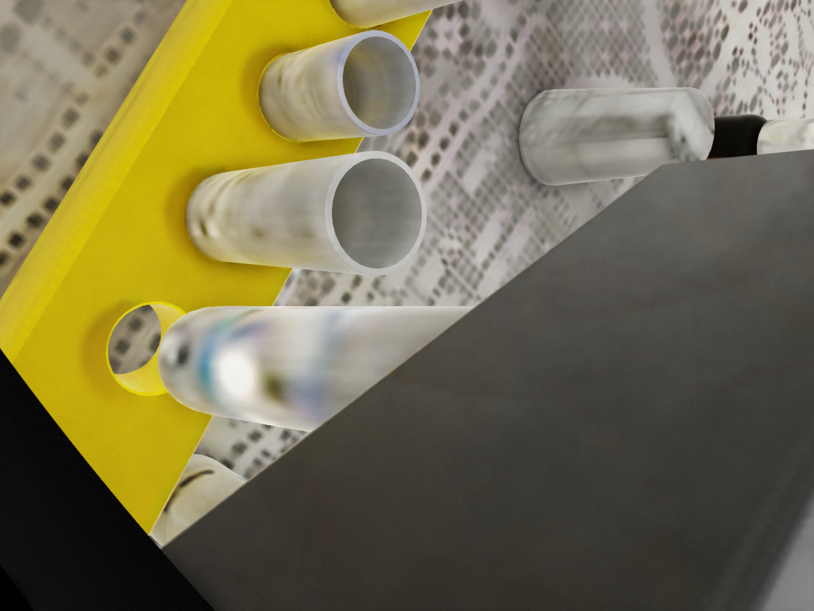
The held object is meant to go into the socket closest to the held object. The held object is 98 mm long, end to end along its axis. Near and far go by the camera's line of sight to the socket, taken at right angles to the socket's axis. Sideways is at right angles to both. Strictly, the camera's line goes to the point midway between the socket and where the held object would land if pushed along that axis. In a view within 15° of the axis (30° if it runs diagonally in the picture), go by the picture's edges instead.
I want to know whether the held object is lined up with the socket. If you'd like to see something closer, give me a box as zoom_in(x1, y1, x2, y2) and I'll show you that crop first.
zoom_in(0, 90, 420, 510)
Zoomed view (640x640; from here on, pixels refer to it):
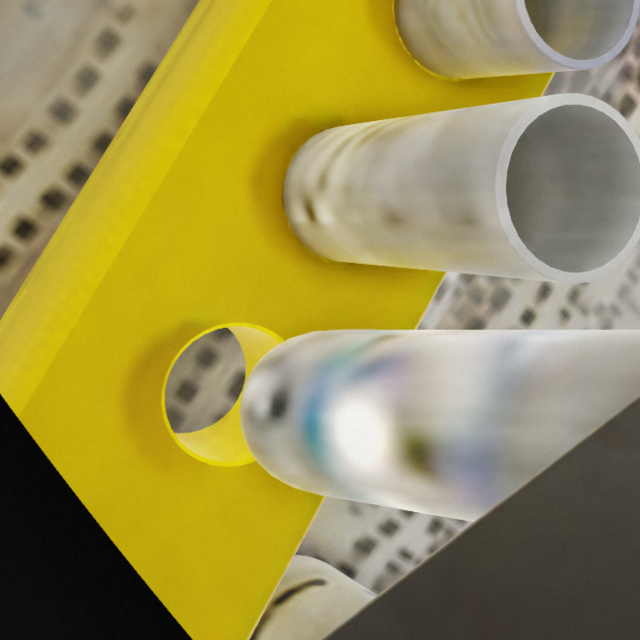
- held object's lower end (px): (291, 408)
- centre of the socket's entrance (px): (235, 394)
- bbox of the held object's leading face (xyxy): [231, 342, 345, 474]
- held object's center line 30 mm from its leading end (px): (496, 426)
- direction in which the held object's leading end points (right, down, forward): [-0.75, -0.01, 0.66]
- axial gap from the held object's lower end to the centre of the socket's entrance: 23.1 mm
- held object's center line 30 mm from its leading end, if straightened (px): (440, 471)
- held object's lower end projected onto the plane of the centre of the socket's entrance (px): (210, 374)

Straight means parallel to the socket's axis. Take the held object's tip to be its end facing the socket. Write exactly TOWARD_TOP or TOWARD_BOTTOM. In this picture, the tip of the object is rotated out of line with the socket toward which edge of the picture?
TOWARD_BOTTOM

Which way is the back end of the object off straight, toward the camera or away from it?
Away from the camera, by 7°.

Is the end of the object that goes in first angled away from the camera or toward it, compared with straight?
toward

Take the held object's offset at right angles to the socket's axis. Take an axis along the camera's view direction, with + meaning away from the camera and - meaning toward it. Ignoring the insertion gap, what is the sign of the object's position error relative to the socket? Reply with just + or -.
-

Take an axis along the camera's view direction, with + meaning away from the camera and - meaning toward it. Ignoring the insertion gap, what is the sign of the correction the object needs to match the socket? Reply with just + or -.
+
